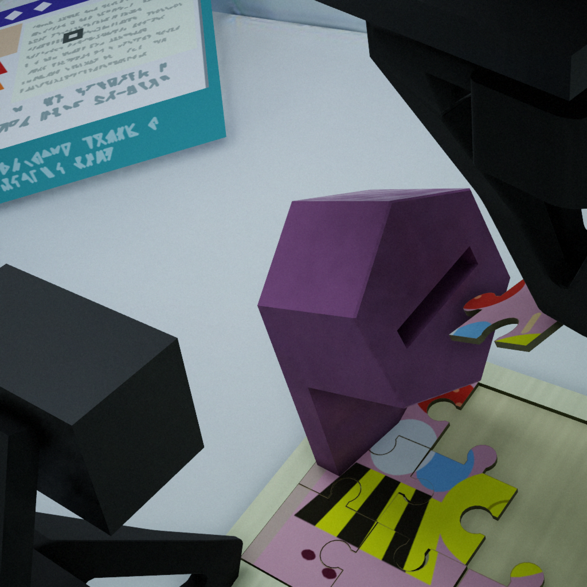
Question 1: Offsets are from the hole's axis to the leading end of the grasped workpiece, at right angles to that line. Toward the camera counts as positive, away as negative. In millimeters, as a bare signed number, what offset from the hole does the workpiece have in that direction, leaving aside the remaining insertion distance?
-9.0
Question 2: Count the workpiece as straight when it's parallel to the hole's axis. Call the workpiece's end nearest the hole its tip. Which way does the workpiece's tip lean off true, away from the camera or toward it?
Away
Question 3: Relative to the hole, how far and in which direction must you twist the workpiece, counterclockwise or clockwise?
Twist it 7° counterclockwise.
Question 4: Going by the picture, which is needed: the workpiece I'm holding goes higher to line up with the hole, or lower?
higher
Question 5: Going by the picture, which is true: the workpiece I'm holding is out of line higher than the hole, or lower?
lower
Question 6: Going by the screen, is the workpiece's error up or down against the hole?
The error is down on the screen.
